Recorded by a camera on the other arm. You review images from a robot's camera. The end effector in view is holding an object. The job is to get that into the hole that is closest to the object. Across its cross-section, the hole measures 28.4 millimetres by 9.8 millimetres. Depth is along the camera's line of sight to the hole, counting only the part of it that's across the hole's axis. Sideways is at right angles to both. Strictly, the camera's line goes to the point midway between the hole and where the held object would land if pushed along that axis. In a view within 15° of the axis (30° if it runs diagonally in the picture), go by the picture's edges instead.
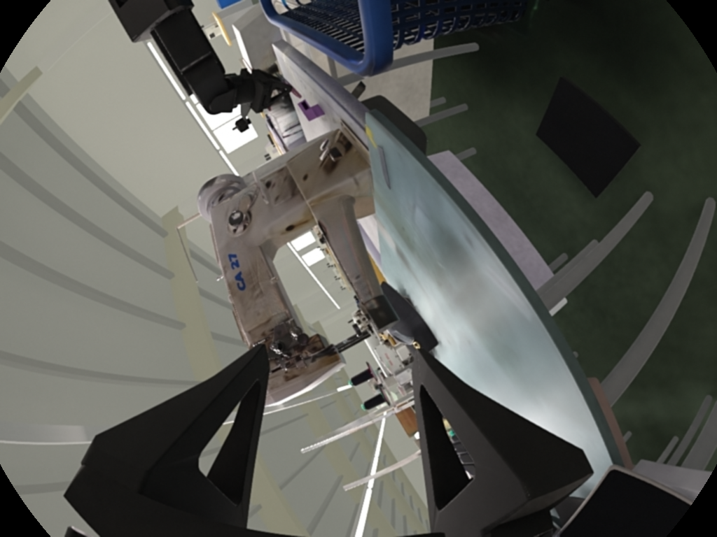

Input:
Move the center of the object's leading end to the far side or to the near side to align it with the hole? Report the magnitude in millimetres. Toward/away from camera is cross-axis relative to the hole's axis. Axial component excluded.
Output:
Hard to tell from this view: probably between 13 mm to the near side and 2 mm to the far side. I'd look again from closer, or from another side.
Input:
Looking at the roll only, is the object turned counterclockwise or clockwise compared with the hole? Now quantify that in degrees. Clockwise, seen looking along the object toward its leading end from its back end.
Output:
Unclear from this view: probably between 9° counterclockwise and 43° counterclockwise. A closer look or another angle would help.
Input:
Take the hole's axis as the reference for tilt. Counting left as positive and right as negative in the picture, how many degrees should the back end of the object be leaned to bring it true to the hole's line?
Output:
-7°
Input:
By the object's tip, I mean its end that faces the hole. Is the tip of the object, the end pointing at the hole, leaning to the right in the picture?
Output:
Yes
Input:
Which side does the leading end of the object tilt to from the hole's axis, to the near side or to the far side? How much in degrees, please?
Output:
2° to the far side
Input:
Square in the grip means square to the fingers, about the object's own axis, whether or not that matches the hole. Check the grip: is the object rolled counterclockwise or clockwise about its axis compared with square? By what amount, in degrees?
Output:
Can't tell exactly from this view: probably between 21° clockwise and 13° counterclockwise. I'd look again from closer, or from another side.
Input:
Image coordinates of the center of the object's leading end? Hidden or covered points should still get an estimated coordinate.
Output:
(299, 96)
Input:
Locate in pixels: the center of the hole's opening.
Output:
(305, 105)
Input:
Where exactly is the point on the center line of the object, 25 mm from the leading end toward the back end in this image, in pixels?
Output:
(294, 91)
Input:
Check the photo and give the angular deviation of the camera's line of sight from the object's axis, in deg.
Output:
45
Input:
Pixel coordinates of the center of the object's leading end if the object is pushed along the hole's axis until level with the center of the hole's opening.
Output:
(304, 105)
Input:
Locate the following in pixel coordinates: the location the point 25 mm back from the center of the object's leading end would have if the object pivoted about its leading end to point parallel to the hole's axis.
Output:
(295, 90)
